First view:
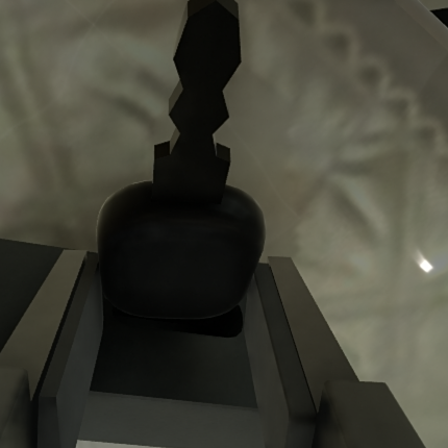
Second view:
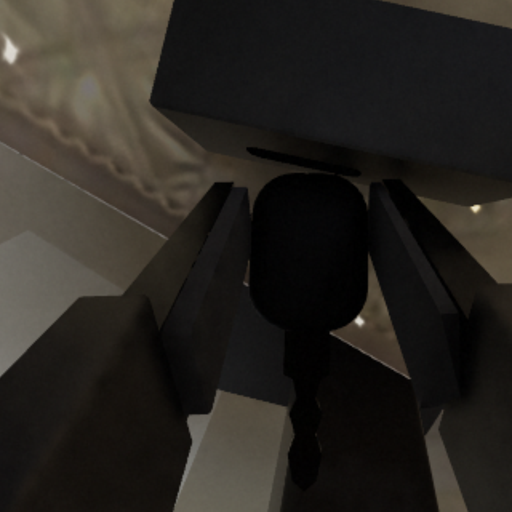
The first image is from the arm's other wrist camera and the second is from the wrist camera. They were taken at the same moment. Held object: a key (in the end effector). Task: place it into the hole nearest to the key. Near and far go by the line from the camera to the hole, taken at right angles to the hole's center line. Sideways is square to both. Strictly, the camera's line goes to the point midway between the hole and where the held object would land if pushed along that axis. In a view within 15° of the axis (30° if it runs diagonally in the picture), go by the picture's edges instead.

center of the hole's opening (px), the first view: (178, 310)
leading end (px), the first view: (170, 303)
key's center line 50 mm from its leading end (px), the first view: (197, 126)
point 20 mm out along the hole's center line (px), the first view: (208, 254)
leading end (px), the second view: (311, 174)
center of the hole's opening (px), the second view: (304, 162)
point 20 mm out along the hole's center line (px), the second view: (286, 244)
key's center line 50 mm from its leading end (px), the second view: (305, 397)
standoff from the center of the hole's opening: 2.5 mm
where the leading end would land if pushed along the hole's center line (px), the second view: (313, 164)
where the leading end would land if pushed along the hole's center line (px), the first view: (167, 309)
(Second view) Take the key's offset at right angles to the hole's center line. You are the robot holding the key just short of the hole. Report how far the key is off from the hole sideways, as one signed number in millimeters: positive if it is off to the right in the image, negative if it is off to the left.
+2.3 mm
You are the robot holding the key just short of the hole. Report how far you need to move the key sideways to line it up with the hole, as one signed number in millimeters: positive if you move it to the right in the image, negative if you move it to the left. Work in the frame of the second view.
-2.3 mm
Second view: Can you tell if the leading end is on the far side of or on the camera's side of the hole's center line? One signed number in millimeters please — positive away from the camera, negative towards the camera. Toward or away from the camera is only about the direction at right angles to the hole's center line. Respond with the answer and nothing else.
-0.3
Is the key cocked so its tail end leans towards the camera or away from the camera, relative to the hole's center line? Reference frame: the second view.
towards
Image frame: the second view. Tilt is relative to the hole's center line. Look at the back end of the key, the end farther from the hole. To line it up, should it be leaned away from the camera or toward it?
Away
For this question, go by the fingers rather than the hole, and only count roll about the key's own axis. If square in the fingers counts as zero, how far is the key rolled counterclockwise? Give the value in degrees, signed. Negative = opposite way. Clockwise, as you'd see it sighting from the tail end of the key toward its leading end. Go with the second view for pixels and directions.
1
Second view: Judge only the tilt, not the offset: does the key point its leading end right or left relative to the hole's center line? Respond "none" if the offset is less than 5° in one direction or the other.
left
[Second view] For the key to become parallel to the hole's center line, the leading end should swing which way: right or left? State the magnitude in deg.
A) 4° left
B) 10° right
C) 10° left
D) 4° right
B
